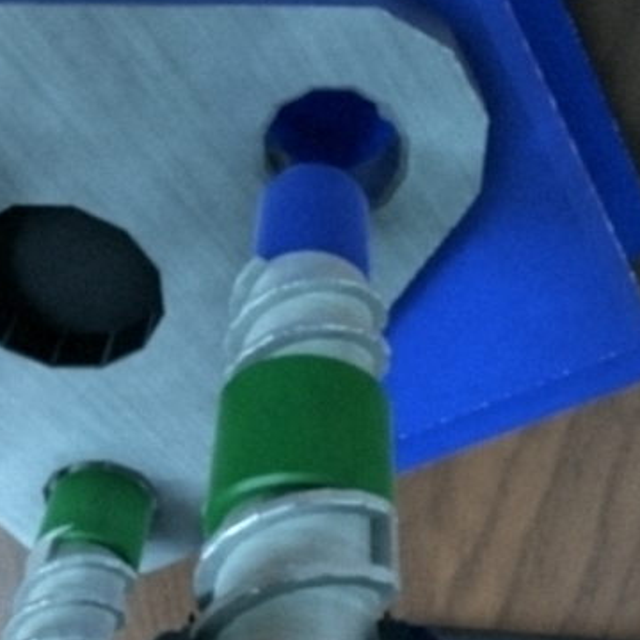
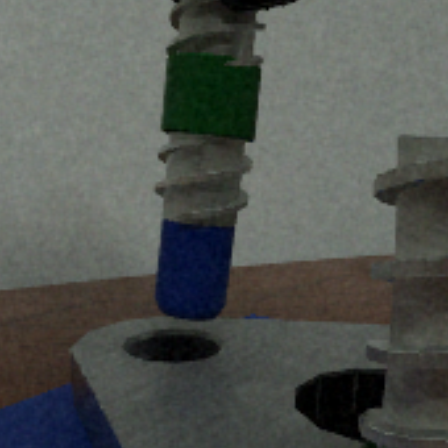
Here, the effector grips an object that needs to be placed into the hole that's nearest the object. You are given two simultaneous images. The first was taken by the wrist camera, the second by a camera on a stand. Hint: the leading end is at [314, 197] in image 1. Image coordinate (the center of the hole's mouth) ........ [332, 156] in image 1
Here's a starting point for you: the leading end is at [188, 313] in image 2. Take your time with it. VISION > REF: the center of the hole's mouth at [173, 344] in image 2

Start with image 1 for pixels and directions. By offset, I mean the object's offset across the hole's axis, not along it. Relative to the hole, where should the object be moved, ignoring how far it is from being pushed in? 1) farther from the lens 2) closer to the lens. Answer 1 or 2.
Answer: 2
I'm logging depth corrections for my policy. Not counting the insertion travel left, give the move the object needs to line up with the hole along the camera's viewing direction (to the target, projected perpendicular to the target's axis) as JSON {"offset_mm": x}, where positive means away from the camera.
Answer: {"offset_mm": -2.7}
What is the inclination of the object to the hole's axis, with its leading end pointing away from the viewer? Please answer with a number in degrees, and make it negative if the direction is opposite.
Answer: -8
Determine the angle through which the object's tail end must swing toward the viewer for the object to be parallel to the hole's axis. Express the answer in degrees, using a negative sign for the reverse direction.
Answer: +8
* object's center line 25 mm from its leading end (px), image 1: [308, 322]
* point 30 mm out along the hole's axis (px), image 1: [330, 271]
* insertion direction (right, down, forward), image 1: [0.00, -0.58, 0.81]
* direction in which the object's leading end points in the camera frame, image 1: [0.01, -0.69, 0.73]
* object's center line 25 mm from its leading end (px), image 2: [201, 200]
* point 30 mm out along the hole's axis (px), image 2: [170, 211]
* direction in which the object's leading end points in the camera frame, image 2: [-0.08, 0.95, 0.29]
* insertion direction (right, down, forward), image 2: [0.05, 0.95, 0.32]
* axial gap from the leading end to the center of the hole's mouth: 7.7 mm
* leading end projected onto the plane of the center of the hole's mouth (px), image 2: [188, 346]
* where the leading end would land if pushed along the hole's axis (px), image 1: [315, 171]
